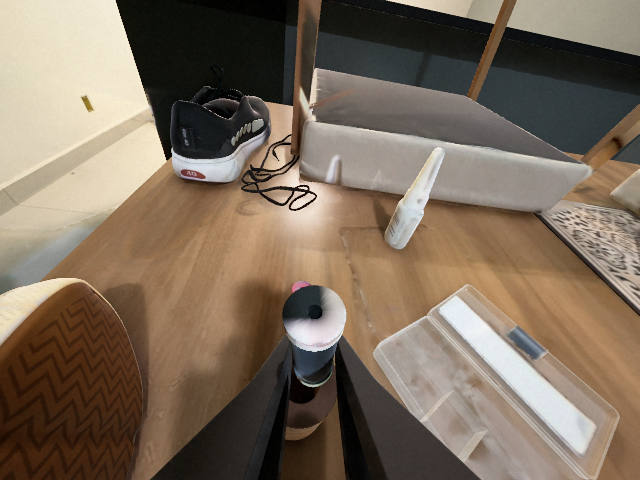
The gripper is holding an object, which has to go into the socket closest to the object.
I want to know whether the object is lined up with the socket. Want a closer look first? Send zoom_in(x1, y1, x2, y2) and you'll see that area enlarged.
zoom_in(250, 280, 400, 430)
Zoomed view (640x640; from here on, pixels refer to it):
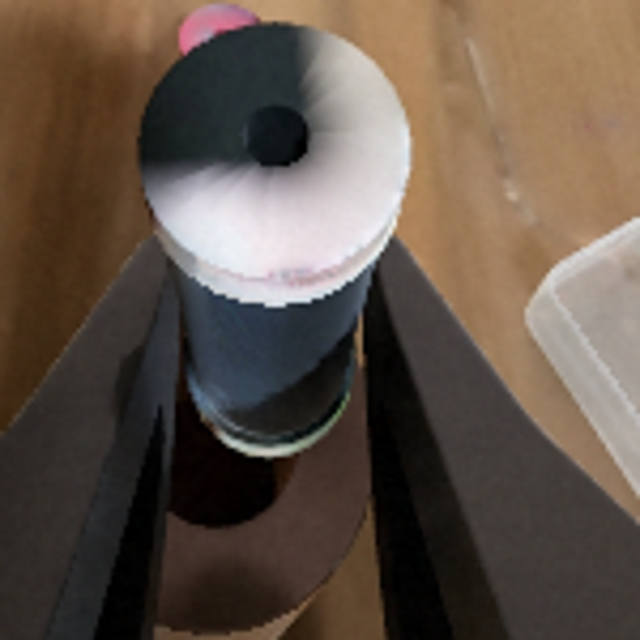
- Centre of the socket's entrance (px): [219, 427]
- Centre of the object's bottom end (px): [270, 361]
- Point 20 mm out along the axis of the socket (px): [235, 375]
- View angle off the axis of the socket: 16°
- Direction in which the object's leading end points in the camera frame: [-0.03, 0.67, 0.74]
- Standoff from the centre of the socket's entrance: 15.7 mm
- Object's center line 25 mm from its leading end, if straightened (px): [301, 279]
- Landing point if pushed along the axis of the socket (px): [255, 402]

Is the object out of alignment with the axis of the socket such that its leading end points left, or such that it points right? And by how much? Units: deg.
Right, 5°

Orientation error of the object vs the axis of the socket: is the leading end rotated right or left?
Right

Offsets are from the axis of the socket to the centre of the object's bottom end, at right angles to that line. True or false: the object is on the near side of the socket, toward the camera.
False

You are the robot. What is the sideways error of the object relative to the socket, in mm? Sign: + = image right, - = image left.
+3.4 mm

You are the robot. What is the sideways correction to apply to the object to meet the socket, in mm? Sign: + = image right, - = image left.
-3.4 mm

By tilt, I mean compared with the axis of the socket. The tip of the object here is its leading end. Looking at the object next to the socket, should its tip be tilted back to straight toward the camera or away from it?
Its tip should be tilted back toward the camera.
